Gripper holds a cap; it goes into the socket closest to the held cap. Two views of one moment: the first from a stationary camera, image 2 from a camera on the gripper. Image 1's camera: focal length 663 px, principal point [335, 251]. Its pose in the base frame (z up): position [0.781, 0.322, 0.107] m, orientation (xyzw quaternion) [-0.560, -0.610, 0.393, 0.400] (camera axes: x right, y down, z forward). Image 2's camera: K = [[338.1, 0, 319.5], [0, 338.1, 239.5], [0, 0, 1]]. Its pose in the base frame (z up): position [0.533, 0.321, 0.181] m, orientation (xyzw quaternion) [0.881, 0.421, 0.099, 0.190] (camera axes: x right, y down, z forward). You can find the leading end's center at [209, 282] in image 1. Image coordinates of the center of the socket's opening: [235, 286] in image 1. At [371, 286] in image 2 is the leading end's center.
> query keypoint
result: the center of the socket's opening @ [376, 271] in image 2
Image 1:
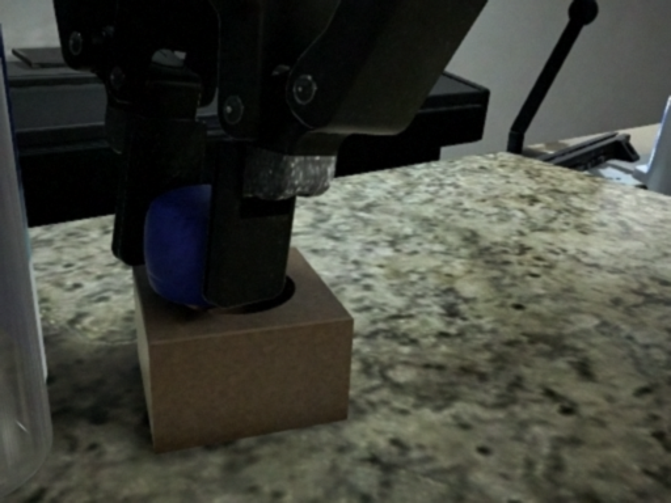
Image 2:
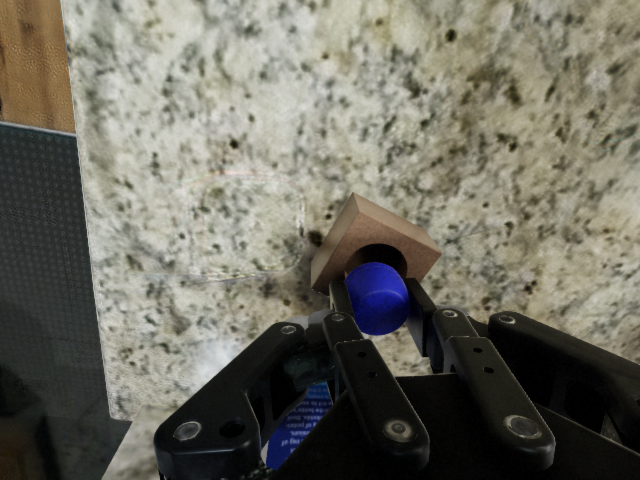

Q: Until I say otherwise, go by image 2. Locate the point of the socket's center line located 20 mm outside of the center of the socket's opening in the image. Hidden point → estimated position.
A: [383, 293]
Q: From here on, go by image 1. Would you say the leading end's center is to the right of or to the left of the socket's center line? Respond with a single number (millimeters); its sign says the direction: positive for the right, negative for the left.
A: -6.7
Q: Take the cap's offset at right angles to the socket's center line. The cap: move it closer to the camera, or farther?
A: Farther
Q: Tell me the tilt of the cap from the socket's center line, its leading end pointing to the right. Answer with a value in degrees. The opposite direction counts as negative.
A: 0.5
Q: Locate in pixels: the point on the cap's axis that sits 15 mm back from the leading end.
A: [207, 228]
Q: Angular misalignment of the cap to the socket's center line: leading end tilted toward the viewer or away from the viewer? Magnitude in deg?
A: 1.0° away
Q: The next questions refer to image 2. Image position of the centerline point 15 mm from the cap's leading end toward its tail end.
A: [376, 303]
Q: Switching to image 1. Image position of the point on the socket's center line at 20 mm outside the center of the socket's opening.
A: [234, 216]
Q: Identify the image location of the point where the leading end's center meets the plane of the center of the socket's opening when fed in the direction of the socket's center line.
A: [209, 291]
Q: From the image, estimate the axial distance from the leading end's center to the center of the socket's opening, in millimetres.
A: 2.7
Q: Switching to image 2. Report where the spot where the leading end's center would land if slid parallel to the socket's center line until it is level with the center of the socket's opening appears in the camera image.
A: [370, 283]
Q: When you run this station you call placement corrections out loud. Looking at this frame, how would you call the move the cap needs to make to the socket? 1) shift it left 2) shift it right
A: 2
